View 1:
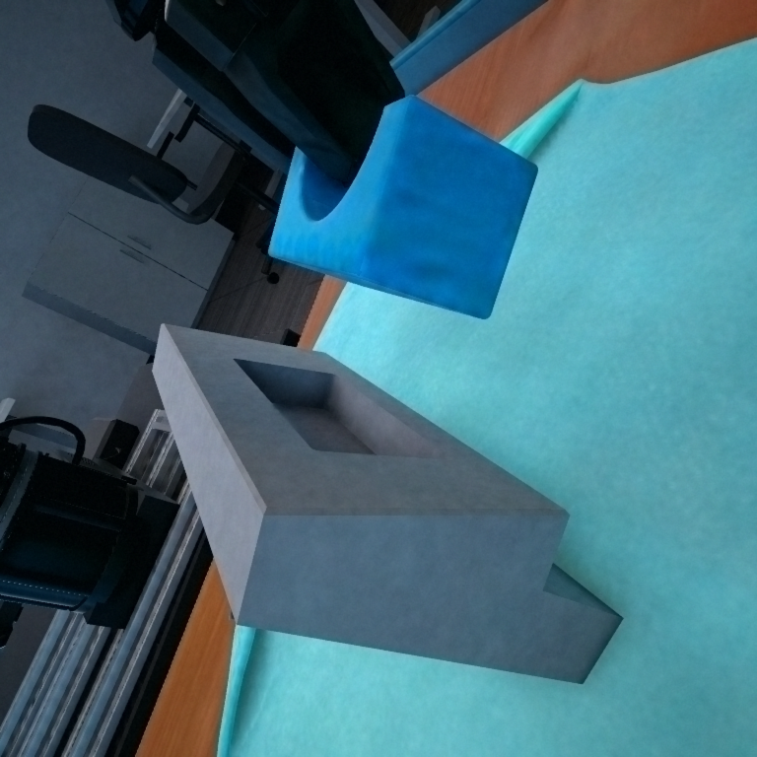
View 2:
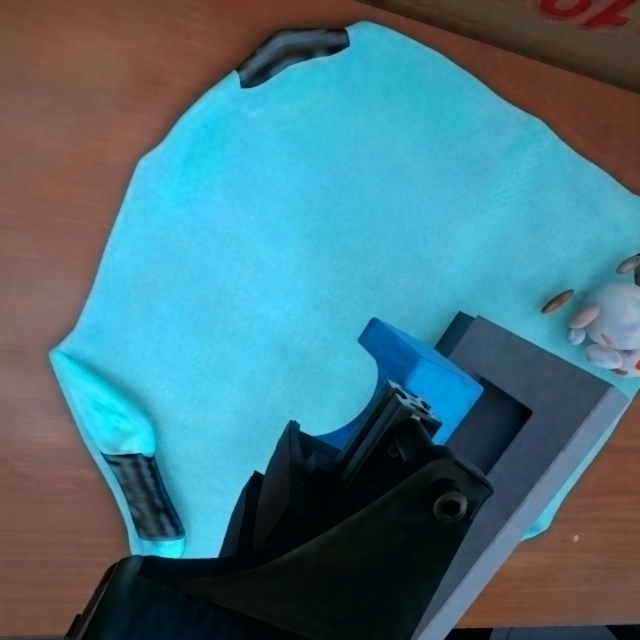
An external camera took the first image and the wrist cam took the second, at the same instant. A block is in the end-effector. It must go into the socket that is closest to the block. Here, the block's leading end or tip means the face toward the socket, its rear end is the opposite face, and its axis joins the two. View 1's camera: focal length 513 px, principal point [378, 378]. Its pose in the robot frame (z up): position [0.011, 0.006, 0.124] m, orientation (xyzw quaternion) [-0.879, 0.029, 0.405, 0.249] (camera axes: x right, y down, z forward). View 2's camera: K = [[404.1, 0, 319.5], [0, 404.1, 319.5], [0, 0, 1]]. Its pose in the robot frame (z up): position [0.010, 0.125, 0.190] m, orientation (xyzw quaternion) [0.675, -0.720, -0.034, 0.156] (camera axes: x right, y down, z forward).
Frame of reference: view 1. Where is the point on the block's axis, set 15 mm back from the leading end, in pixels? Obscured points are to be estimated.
[380, 217]
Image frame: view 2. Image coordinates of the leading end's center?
[405, 434]
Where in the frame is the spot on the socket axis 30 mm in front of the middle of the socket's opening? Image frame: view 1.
[359, 276]
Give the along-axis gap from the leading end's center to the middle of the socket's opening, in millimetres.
28.5 mm
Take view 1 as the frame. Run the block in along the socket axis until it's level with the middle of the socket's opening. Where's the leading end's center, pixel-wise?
[329, 402]
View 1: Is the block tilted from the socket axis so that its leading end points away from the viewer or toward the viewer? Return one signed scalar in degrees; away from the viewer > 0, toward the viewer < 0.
-2
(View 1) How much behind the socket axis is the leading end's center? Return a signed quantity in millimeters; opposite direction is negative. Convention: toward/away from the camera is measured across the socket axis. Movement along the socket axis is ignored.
-0.4
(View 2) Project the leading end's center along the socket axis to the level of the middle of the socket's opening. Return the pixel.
[451, 450]
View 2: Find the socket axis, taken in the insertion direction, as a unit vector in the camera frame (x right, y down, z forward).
[0.74, 0.38, 0.56]
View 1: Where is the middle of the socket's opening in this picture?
[327, 401]
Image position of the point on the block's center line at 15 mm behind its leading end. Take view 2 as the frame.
[375, 423]
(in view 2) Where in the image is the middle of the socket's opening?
[451, 452]
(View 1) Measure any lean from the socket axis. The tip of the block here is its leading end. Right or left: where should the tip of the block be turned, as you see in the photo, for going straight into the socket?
right
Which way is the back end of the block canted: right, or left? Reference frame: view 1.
It's canted right.
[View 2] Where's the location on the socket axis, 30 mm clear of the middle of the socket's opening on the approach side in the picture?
[402, 436]
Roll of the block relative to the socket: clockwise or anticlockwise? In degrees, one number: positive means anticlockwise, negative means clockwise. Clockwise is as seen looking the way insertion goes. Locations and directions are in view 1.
-2
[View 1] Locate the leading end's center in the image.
[360, 283]
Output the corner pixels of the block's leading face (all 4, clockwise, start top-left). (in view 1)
[265, 255], [357, 277], [491, 322], [362, 286]
